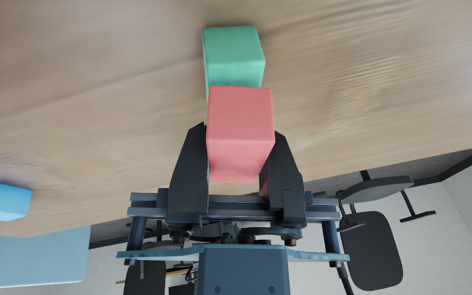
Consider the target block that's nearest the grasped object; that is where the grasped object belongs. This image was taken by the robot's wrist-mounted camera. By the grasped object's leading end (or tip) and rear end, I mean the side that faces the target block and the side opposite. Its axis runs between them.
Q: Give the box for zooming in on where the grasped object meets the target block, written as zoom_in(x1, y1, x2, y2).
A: zoom_in(140, 30, 340, 230)
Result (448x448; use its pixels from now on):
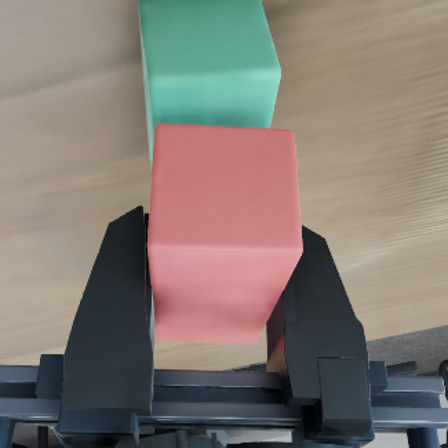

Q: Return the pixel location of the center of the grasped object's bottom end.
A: [214, 199]

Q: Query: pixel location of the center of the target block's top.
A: [210, 163]

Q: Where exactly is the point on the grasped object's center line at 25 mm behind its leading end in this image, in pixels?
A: [214, 290]

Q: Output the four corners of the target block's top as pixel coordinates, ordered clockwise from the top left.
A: [148, 80], [284, 71], [253, 219], [158, 229]

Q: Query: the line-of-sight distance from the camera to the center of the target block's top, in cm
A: 15.0 cm

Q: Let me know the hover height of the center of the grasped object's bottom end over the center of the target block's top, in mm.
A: 11.9 mm

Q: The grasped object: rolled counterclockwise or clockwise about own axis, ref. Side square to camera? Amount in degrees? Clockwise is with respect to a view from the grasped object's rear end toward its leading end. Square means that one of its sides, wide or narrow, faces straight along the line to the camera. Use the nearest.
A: clockwise, 4 degrees

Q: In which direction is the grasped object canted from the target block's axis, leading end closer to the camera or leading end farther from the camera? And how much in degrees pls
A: closer, 2 degrees

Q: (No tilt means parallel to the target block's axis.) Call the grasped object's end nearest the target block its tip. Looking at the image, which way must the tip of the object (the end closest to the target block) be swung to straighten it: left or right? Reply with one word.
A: left

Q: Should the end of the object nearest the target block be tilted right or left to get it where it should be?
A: left

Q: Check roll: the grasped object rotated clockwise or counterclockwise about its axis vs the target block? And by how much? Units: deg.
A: clockwise, 1 degree

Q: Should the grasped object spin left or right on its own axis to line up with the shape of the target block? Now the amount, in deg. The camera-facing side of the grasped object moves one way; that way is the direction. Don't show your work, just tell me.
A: left, 1 degree

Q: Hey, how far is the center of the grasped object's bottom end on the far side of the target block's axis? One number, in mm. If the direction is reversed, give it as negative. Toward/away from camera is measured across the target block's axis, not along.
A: -0.6
